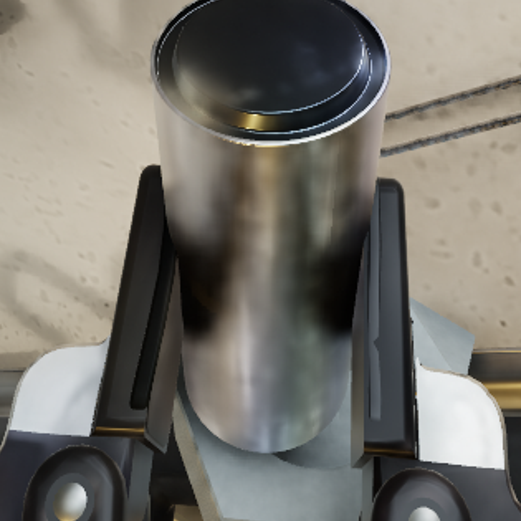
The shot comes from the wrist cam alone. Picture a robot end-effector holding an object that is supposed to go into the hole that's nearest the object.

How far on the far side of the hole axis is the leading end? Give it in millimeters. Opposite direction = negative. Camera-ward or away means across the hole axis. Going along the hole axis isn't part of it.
-0.7
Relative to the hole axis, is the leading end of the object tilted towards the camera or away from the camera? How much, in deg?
Away, 1°
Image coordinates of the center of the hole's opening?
x=315, y=378
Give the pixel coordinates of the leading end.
x=266, y=364
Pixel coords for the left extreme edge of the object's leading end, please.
x=185, y=359
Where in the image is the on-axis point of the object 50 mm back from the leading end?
x=269, y=195
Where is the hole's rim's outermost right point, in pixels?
x=398, y=384
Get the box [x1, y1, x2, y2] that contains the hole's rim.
[233, 302, 398, 468]
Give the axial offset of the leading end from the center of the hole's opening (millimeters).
5.4 mm
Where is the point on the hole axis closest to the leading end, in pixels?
x=316, y=364
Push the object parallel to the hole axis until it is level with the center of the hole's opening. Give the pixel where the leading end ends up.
x=266, y=379
